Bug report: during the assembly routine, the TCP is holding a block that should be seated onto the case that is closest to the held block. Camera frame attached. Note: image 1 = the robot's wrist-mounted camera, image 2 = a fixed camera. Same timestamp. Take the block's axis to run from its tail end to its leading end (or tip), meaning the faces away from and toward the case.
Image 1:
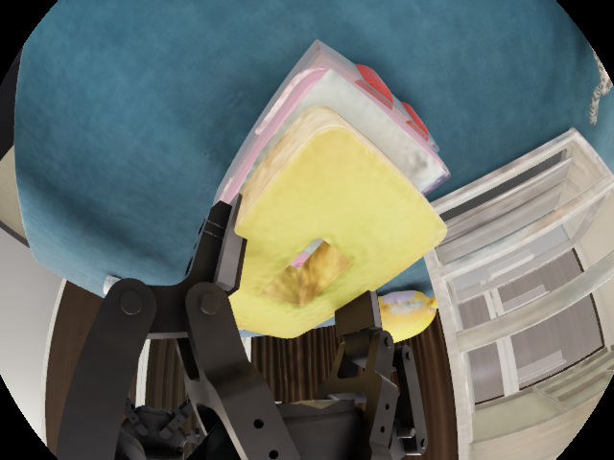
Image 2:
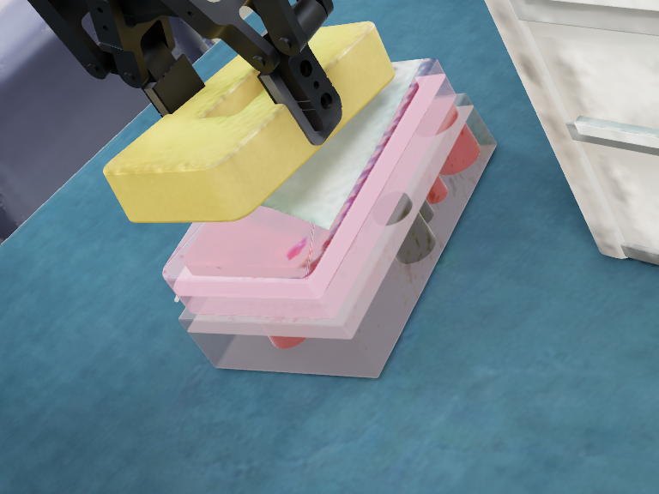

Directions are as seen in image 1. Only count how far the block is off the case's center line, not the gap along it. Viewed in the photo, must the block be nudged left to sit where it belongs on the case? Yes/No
No

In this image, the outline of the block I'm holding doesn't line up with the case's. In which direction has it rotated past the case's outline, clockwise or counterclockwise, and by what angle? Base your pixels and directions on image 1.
Clockwise, 5°.

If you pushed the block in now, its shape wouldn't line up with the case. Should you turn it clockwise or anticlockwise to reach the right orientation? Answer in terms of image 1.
Turn it anticlockwise.

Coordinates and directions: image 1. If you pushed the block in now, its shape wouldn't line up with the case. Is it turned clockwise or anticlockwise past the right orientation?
It's turned clockwise past it.

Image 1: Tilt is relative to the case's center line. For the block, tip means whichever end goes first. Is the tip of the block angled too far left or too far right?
Too far left

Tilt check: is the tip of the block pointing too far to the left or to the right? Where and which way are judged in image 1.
left

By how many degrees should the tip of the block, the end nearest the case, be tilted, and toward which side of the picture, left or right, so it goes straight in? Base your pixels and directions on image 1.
4° to the right

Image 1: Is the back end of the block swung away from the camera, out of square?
No

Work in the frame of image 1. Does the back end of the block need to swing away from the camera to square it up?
Yes
